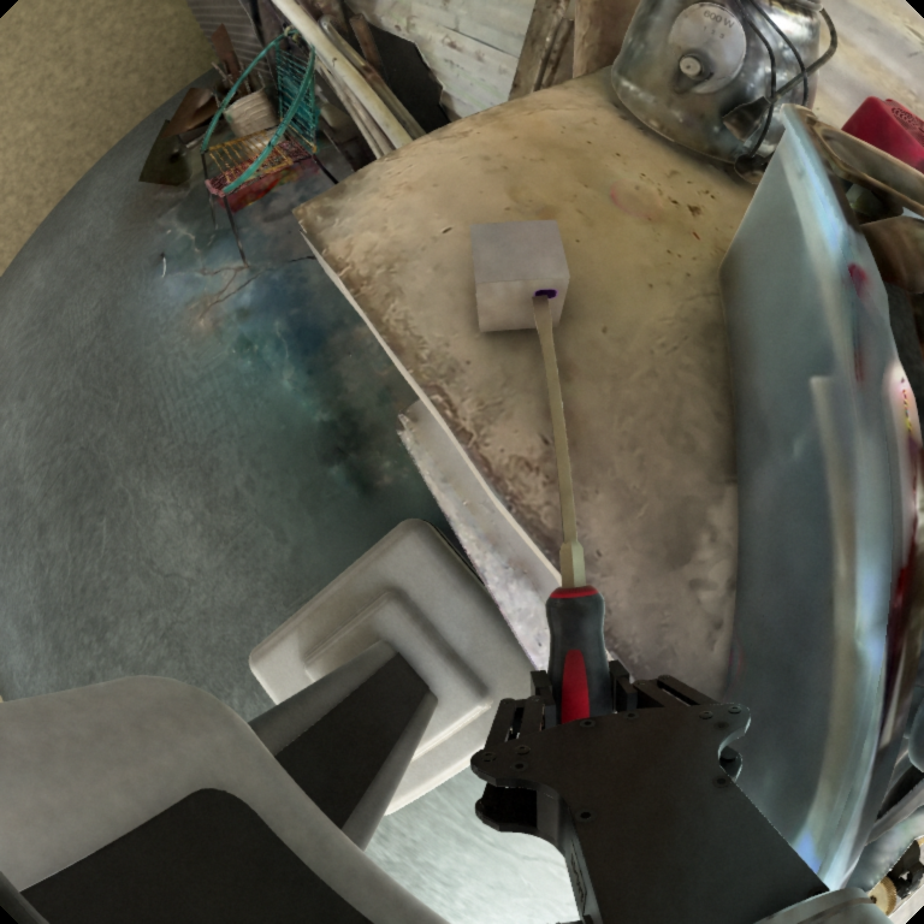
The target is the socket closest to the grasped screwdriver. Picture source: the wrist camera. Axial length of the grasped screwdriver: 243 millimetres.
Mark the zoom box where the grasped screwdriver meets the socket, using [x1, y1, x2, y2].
[480, 250, 610, 380]
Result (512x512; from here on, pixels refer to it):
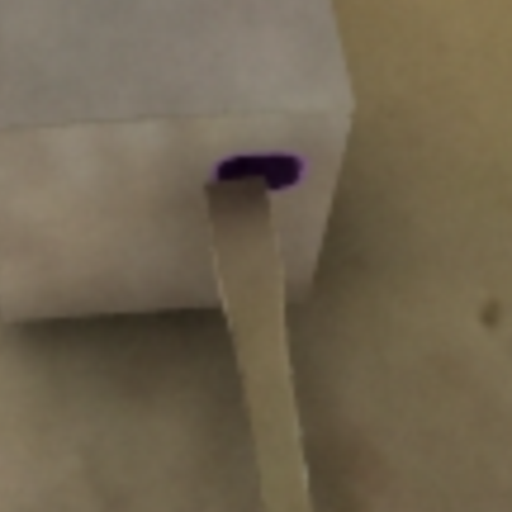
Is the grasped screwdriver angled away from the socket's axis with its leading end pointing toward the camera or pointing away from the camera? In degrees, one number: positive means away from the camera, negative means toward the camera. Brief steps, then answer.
If it were straight, the grasped screwdriver would be seen about 57° from end-on
It's seen about 58° from end-on
Its back end leans 58 - 57 = 1° away from the camera, so its leading end points toward the camera
So: -1
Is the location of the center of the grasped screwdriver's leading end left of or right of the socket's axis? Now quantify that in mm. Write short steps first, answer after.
Leading end at [234, 181], socket at [259, 172]
Gap along the axis ≈ 0.6 mm
Pushed straight in, it lands at [233, 177]
Its miss has a component of 25.9 px left
Scale that way ≈ 7.84 px/mm
Offset = 25.9 / 7.84 = 3.3 mm
So: 3.3 mm left
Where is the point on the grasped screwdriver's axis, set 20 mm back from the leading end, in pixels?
[256, 317]
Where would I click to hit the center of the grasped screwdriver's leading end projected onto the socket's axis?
[259, 176]
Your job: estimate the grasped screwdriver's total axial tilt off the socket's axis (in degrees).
1
